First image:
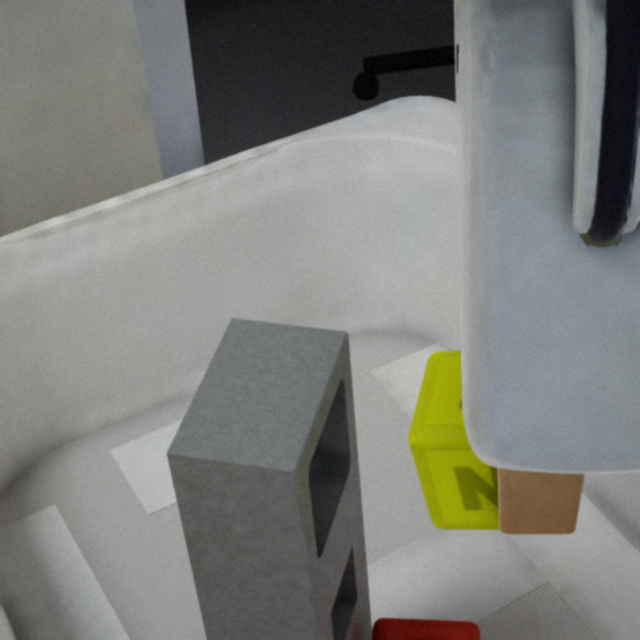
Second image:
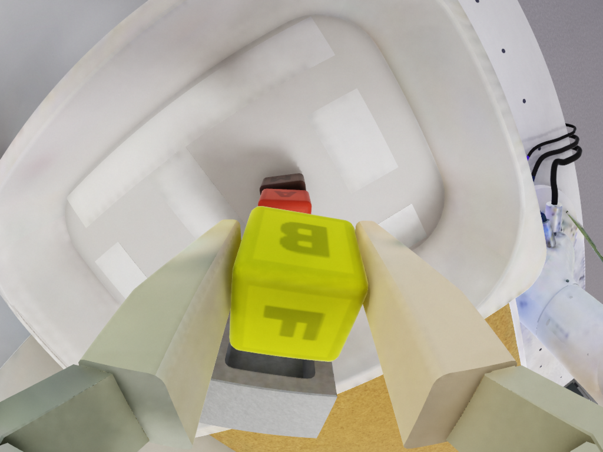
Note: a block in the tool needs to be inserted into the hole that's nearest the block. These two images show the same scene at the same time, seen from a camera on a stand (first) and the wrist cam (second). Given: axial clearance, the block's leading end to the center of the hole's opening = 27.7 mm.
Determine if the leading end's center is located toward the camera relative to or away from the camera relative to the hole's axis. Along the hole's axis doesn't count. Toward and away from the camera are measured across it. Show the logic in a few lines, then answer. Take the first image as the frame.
The first image: leading end at (428, 439), hole at (330, 468)
The second image: leading end at (285, 320), hole at (272, 343)
Let g be the gap along the axis, d the offset away from the first image's camera, and s the offset downward in the first image
s ≈ -11.0 mm
In the first image it looks 23.9 mm out along the axis: 0.98 g + 0.22 d = 23.9
In the second image it looks 2.9 mm across the axis (right is positive): -0.75 d + 0.66 s = 2.9
Solving: g = 27.4 mm, d = -13.5 mm
So: toward
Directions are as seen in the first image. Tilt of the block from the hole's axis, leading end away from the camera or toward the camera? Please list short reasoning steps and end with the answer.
Leading end at (428, 439)
10 mm back along its center line: (466, 439)
If it were straight, that would be at (467, 445)
The difference has a component of 0.6 px toward the camera
At about 0.49 px/mm, that's 0.6 / 0.49 = 1.2 mm
Its tail end leans asin(1.2 / 10) = 7° that way, so its leading end points away from the camera
So: away
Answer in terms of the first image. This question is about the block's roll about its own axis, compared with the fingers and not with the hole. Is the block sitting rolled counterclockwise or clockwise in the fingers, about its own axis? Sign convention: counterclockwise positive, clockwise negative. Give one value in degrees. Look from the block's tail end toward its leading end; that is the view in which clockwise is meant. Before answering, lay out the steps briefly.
Across its leading end, its midline runs from (415, 392) to (441, 484)
Square in the fingers, that would run from (415, 393) to (441, 483)
So it's rolled about 1° clockwise
So: -1
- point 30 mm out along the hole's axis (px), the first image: (439, 484)
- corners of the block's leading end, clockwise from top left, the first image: (426, 349), (450, 441), (430, 531), (403, 438)
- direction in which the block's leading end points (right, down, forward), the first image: [-0.94, 0.05, 0.33]
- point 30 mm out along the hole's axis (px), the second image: (284, 287)
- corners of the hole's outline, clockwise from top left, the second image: (236, 311), (310, 323), (316, 379), (223, 366)
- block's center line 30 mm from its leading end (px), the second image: (301, 250)
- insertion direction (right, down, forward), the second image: [-0.21, 0.92, 0.34]
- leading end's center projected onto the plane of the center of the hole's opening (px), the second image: (273, 372)
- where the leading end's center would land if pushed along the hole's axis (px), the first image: (325, 425)
